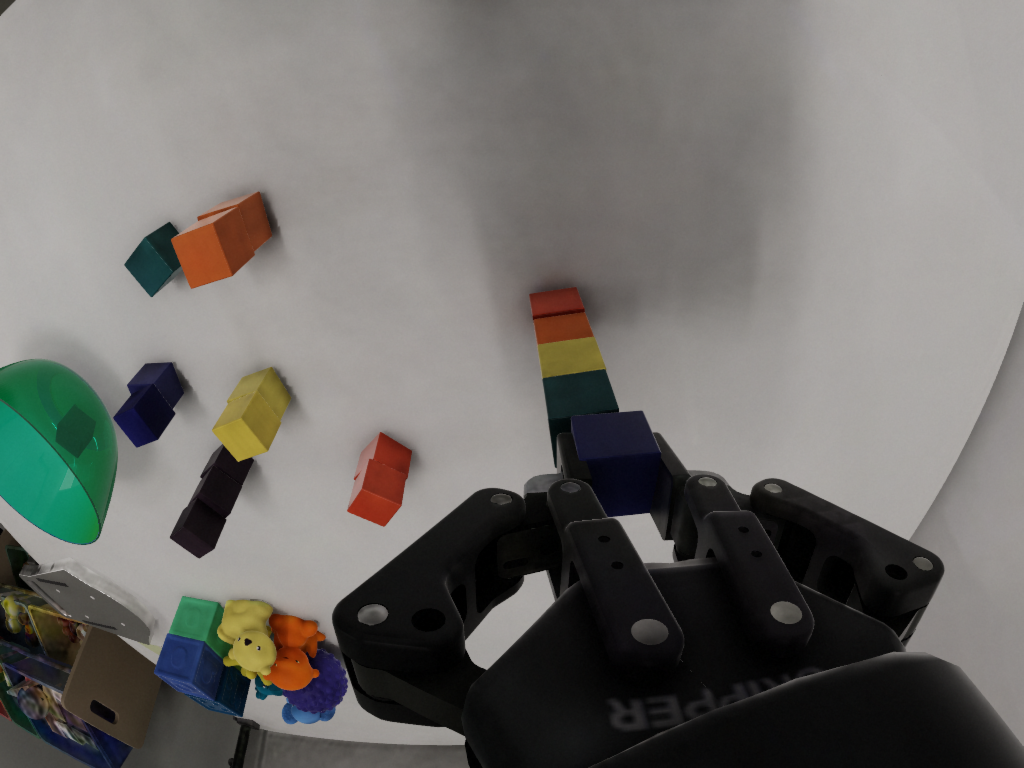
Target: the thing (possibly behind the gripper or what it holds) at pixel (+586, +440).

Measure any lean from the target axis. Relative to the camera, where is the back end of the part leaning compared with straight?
Toward the camera

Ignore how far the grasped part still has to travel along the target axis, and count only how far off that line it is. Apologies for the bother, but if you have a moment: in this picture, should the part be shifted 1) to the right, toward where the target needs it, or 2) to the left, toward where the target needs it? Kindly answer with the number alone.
2

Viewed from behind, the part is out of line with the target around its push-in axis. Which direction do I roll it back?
Counterclockwise

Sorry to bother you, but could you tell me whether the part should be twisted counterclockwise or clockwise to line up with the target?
Counterclockwise

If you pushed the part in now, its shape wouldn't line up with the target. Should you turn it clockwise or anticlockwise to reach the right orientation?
Turn it anticlockwise.

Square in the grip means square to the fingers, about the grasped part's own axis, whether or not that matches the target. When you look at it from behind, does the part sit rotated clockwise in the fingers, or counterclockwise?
counterclockwise
